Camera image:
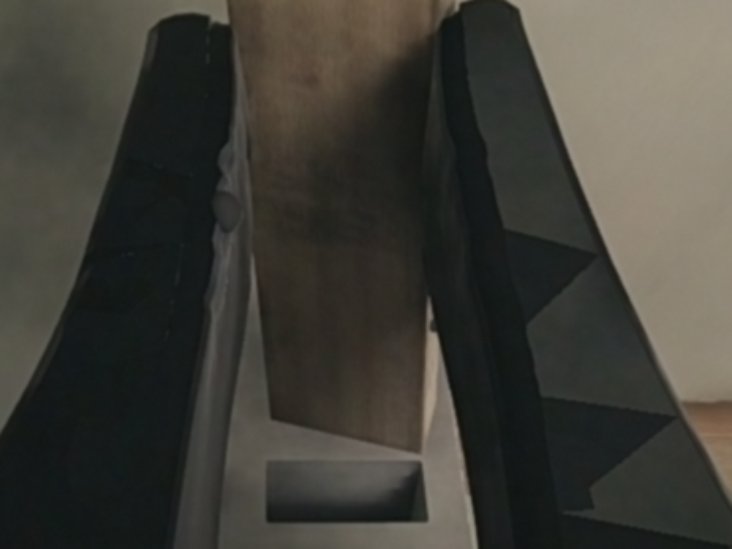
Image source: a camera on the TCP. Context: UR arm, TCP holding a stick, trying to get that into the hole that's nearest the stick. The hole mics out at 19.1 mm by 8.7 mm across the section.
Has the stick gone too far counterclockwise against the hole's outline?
No
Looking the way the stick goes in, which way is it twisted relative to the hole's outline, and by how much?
Clockwise, 18°
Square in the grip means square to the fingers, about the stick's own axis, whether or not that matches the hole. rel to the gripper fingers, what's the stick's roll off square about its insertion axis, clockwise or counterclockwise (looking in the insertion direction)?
clockwise
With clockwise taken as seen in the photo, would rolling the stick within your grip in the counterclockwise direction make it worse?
No
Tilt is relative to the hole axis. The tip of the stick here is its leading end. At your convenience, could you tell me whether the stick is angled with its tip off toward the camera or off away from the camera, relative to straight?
Away
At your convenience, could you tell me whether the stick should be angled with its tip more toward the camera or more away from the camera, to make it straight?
Toward
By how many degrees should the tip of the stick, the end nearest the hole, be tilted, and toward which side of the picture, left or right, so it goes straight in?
5° to the left
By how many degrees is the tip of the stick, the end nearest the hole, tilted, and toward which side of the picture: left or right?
5° to the right
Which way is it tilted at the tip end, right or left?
right
